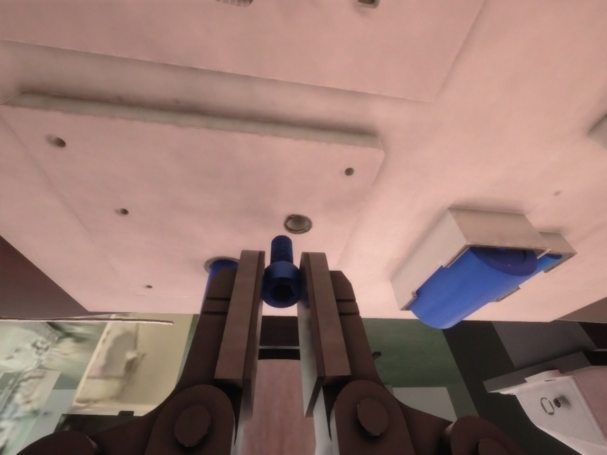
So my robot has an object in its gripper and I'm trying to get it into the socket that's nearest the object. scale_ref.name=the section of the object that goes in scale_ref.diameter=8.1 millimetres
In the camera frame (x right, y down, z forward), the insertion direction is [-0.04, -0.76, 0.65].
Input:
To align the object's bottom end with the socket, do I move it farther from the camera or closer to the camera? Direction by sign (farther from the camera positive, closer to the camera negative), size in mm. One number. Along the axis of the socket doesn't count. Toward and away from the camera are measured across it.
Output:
0.3
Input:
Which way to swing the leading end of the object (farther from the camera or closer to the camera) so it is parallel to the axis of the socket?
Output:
Closer
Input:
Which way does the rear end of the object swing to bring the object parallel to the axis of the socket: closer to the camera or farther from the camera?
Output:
Farther
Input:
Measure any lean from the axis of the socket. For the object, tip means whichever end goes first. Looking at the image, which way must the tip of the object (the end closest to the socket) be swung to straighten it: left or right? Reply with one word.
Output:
right
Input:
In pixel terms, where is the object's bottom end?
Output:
[281, 243]
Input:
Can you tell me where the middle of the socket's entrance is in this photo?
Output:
[297, 224]
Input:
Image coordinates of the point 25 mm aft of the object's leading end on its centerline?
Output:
[281, 286]
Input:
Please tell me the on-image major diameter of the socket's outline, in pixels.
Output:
21 px
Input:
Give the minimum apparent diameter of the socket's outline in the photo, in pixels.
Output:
14 px
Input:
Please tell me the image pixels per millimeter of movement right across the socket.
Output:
2.4
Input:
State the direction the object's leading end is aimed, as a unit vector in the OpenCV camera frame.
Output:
[-0.08, -0.48, 0.87]
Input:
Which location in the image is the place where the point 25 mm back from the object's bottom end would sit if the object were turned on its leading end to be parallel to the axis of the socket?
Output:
[280, 303]
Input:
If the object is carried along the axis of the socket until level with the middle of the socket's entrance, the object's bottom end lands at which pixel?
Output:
[282, 224]
